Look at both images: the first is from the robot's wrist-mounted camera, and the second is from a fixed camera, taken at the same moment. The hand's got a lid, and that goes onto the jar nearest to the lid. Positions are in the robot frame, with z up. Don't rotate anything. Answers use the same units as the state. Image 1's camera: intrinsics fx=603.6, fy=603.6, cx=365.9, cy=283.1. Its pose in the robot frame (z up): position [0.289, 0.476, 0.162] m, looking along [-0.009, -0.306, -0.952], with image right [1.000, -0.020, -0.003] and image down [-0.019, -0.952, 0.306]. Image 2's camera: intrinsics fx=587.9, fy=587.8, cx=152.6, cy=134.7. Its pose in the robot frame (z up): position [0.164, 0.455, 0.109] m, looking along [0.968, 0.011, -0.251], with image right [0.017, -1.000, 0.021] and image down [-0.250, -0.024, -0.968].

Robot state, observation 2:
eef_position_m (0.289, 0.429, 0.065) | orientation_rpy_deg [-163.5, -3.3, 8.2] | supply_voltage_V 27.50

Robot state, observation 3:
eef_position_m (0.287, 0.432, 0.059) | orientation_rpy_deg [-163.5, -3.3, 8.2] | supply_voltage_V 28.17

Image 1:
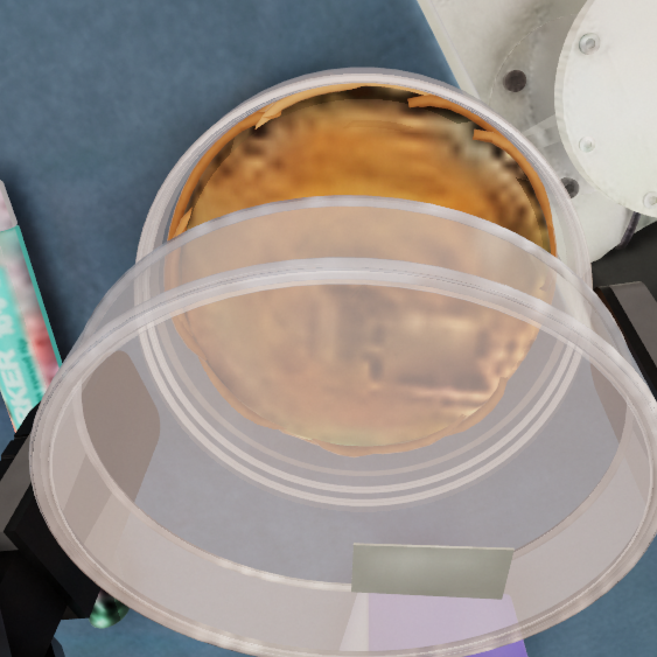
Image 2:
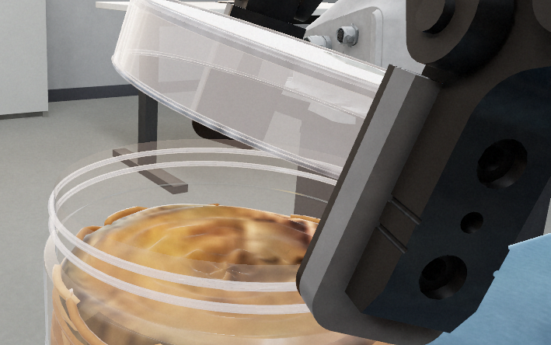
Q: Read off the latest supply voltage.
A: 28.17 V
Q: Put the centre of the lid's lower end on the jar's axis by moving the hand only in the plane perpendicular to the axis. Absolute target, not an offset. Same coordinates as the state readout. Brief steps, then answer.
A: Now at (0.287, 0.432, 0.059)
Move by (0.002, 0.013, 0.000)
x: 0.287 + 0.002 = 0.289
y: 0.432 + 0.013 = 0.445
z: 0.059 + 0.000 = 0.059
=> (0.289, 0.445, 0.059)
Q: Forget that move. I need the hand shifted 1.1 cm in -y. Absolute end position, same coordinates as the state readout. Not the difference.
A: (0.287, 0.421, 0.059)
